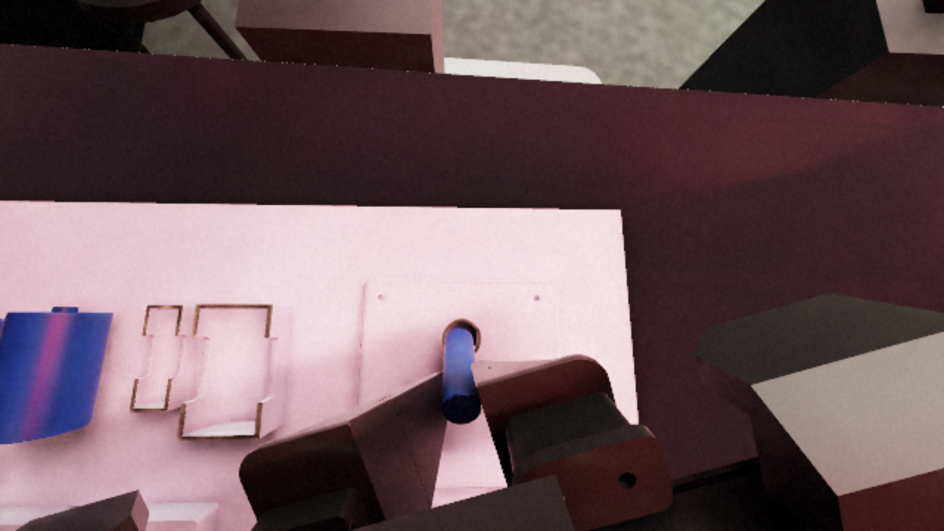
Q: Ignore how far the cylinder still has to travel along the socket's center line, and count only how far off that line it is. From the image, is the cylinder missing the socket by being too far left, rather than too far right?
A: Yes
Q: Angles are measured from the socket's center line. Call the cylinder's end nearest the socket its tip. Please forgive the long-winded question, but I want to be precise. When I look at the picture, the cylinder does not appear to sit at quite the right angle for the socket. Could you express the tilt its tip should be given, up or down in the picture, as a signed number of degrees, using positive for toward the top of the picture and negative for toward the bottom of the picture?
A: -28°
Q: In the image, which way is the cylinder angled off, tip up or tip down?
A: Tip up
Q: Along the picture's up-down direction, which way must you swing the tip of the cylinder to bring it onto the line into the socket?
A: Downward
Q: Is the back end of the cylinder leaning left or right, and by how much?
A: Right, 2°
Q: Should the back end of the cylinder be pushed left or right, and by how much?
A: Left, 2°
